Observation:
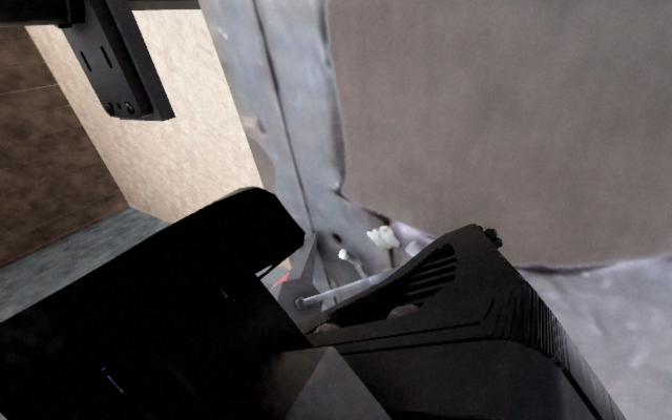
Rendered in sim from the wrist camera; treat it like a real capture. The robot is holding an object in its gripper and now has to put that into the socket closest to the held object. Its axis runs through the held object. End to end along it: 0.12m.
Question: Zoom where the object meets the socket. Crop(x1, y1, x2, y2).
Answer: crop(260, 260, 370, 370)
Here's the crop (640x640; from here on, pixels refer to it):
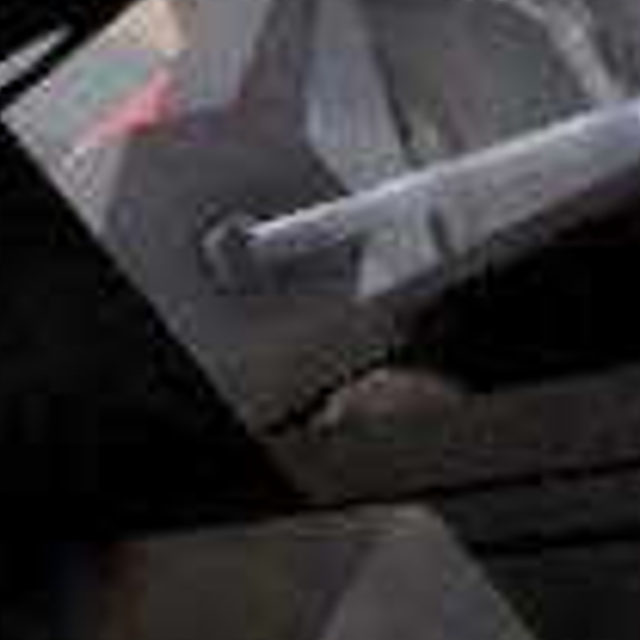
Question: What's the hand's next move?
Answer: Tilt the object's tail end 4° to the near side, pivoting on its leading end. Shift the object 0.1 cm to the far side. Then push it straight in.
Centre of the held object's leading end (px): (234, 255)
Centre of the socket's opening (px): (235, 254)
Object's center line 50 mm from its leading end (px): (548, 148)
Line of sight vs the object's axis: 33°
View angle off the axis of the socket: 28°
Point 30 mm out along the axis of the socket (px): (384, 195)
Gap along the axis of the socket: 0.1 cm
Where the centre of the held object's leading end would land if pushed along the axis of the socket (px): (231, 257)
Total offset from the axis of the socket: 0.1 cm
